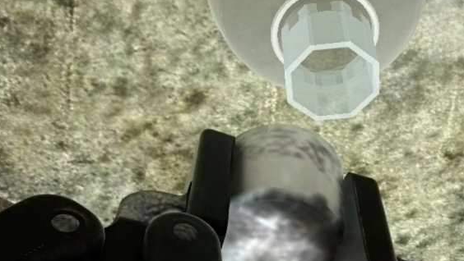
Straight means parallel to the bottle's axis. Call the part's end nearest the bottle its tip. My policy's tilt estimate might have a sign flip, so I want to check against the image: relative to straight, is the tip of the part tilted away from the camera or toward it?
The tip is tilted away from the camera.

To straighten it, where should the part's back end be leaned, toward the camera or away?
It should be leaned away from the camera.

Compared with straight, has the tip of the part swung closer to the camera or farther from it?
farther

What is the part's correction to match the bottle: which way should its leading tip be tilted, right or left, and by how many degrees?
Left, 4 degrees

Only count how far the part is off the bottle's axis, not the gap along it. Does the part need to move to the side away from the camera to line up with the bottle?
No

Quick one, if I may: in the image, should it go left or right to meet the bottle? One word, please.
right

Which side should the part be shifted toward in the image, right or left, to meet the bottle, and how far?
Right, 14 mm

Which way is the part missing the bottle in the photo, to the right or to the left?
It's missing it to the left.
